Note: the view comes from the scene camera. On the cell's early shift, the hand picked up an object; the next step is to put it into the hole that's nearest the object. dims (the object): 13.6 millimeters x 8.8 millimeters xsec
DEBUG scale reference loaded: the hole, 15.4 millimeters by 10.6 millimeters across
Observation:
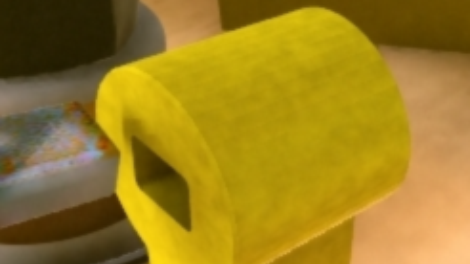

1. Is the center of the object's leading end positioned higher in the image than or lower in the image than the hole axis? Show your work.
Leading end at [99, 145], hole at [160, 183]
Gap along the axis ≈ 5.4 mm
Pushed straight in, it lands at [136, 132]
Its miss has a component of 56.8 px toward the top of the picture
Scale that way ≈ 6.6 px/mm
Offset = 56.8 / 6.6 = 8.6 mm
Final answer: higher
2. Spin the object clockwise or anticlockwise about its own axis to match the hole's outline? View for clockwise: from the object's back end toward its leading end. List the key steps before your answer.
Across its leading end, its midline runs from [97, 168] to [102, 122]
Matched to the hole, that would run from [99, 170] to [100, 120]
So it's rolled about 8° clockwise
Final answer: anticlockwise
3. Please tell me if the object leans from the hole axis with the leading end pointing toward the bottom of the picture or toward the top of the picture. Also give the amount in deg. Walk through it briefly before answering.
Leading end at [99, 145]
10 mm back along its center line: [23, 165]
If it were straight, that would be at [26, 173]
The difference has a component of 8.9 px toward the top of the picture
At about 7.29 px/mm, that's 8.9 / 7.29 = 1.2 mm
Its back end leans asin(1.2 / 10) = 7° that way, so its leading end points toward the bottom of the picture
Final answer: down, 7°
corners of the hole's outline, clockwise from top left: [130, 131], [188, 181], [191, 235], [135, 185]
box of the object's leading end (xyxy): [76, 96, 124, 196]
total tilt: 7°
